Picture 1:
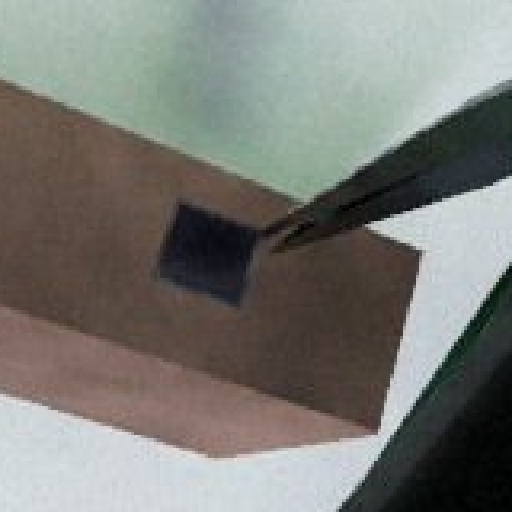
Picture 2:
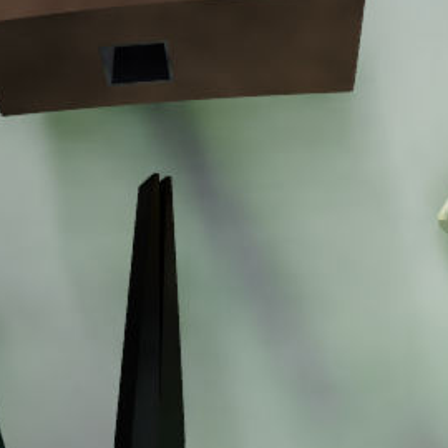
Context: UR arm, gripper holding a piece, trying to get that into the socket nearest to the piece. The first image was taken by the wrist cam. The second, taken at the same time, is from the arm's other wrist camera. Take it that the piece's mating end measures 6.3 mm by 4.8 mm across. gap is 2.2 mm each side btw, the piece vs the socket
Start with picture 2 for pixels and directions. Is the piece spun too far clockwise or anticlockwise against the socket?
clockwise
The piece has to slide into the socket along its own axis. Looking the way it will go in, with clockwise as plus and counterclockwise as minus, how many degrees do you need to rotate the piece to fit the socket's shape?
-37°
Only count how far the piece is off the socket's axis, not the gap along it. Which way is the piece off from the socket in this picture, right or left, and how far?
Right, 3 mm
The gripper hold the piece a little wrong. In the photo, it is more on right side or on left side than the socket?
Right side
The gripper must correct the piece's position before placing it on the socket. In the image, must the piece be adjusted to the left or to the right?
To the left
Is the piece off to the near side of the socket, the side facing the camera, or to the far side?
near
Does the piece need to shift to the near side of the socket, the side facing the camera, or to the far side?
far
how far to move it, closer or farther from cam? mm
farther, 4 mm
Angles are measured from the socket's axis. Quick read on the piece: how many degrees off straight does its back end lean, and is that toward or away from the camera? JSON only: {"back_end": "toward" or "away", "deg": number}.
{"back_end": "away", "deg": 5}
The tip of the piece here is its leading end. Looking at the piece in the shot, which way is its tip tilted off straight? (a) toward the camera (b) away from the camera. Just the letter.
a
